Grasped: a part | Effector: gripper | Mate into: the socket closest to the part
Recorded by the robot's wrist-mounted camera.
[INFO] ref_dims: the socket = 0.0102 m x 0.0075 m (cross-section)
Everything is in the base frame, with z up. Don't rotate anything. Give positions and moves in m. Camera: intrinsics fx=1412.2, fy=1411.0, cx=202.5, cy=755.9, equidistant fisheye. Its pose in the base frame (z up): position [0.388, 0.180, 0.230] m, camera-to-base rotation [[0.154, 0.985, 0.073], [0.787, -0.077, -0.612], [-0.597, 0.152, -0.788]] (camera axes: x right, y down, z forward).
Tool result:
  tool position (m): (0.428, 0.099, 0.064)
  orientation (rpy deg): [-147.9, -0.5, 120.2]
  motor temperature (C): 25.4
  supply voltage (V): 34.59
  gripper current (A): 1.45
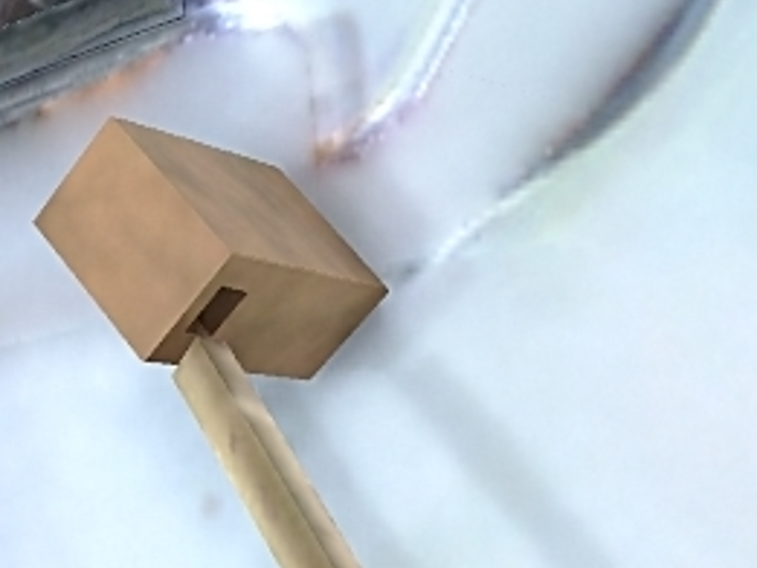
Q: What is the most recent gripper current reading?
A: 1.45 A
